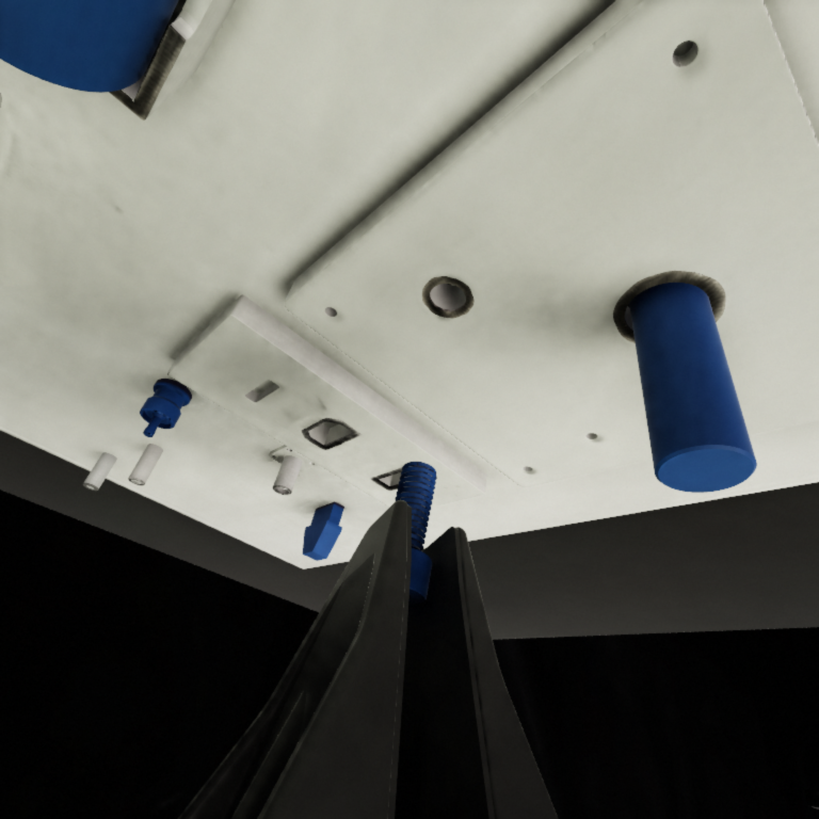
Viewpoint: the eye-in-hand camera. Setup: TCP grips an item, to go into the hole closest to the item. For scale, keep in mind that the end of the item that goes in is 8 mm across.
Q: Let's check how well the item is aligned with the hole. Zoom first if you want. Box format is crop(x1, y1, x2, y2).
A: crop(260, 140, 630, 510)
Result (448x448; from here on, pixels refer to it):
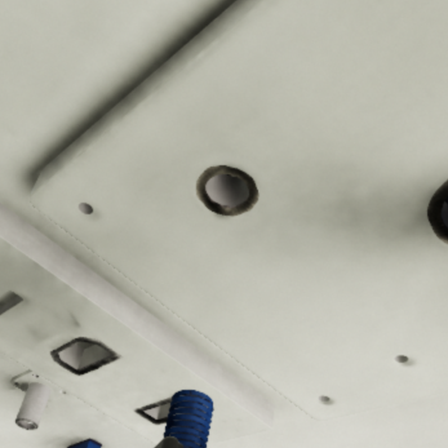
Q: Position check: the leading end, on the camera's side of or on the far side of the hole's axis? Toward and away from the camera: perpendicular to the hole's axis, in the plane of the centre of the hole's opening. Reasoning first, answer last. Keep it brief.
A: Leading end at (193,400), hole at (227,191)
Gap along the axis ≈ 38.7 mm
Pushed straight in, it lands at (225,250)
Its miss has a component of 57.7 px away from the camera
Scale that way ≈ 3.4 px/mm
Offset = 57.7 / 3.4 = 17.0 mm
Answer: Far side
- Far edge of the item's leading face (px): (190,411)
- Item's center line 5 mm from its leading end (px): (188,424)
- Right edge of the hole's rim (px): (248,196)
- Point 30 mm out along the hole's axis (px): (200,308)
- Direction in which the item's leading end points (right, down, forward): [0.19, -0.79, 0.58]
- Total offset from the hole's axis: 17.1 mm
